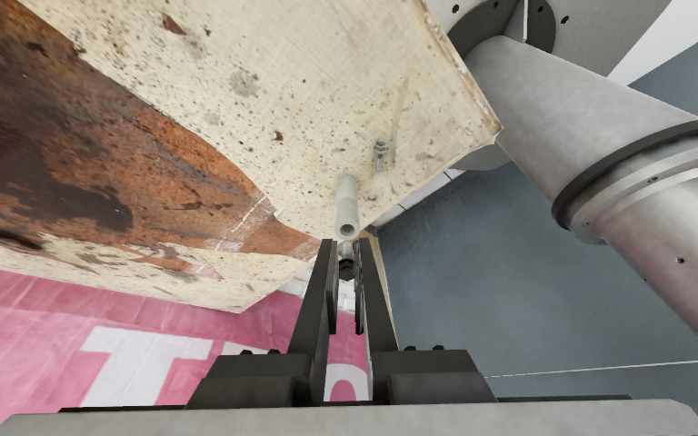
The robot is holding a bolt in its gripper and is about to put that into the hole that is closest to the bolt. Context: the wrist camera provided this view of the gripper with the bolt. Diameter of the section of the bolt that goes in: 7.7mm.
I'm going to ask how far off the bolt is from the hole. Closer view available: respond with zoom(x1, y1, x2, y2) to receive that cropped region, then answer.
zoom(300, 200, 400, 300)
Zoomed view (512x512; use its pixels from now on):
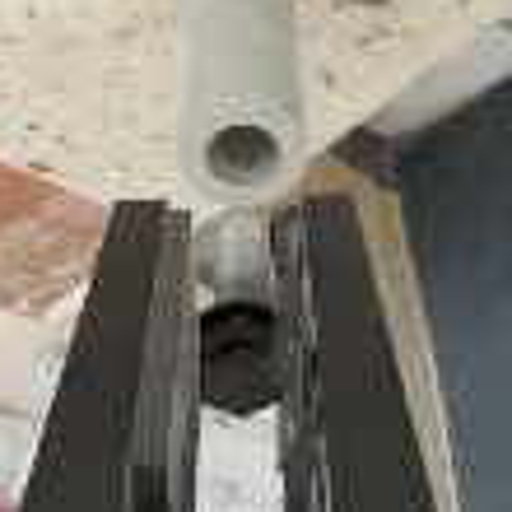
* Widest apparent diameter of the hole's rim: 77 px
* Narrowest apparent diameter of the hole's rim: 62 px
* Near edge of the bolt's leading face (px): (242, 213)
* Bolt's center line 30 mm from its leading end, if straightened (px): (243, 380)
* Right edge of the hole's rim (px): (281, 155)
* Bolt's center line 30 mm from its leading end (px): (241, 348)
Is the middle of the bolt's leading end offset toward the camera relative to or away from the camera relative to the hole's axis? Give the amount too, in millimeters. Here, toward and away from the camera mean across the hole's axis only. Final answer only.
Toward, 2.9 mm
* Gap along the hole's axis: 25.1 mm
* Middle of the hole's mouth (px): (243, 156)
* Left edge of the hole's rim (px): (204, 156)
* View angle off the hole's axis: 36°
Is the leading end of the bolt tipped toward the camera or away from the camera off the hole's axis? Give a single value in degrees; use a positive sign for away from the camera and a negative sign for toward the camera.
10
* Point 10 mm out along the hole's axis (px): (243, 190)
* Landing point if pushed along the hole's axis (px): (241, 142)
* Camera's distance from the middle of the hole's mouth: 19.6 cm
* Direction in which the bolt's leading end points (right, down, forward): [0.00, -0.38, 0.93]
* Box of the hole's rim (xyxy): [204, 124, 281, 186]
